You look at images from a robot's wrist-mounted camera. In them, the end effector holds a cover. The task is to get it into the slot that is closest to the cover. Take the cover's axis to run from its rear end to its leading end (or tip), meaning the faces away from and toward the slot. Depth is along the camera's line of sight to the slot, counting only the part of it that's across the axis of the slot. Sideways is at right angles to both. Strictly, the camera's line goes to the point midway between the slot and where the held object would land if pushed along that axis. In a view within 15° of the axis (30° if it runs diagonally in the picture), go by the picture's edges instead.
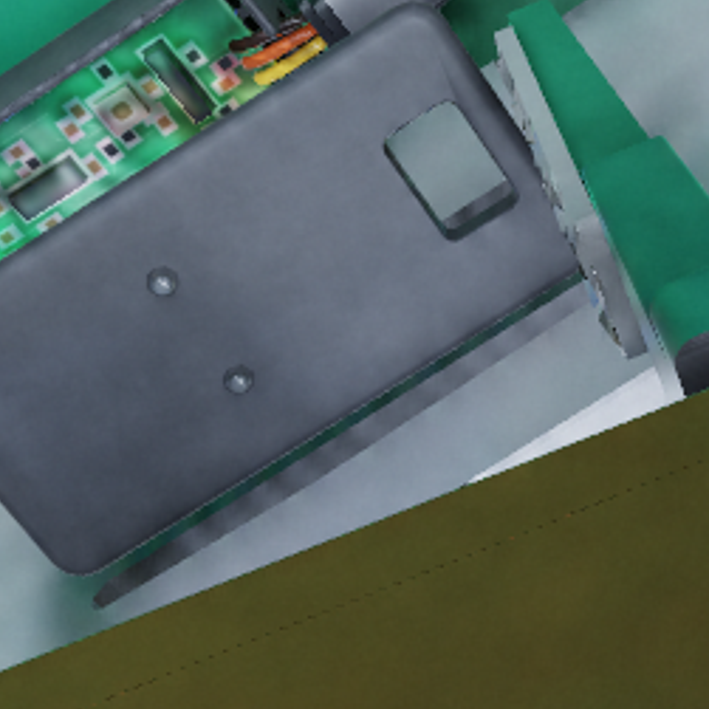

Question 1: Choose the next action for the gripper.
Swing the cover's rear end 3° left and 5° toward the camera, pivoting on its leading end. Shift the cover 0.5 mm toward the camera. Then push it straight in.
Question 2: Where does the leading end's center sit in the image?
(335, 424)
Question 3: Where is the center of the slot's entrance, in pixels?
(352, 442)
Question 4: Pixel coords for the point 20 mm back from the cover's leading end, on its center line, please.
(227, 283)
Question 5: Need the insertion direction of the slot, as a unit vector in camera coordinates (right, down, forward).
[0.54, 0.74, 0.40]
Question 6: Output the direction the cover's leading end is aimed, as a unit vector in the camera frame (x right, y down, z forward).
[0.53, 0.79, 0.30]
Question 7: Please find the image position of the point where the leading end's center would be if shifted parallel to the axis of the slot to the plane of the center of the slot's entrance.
(350, 440)
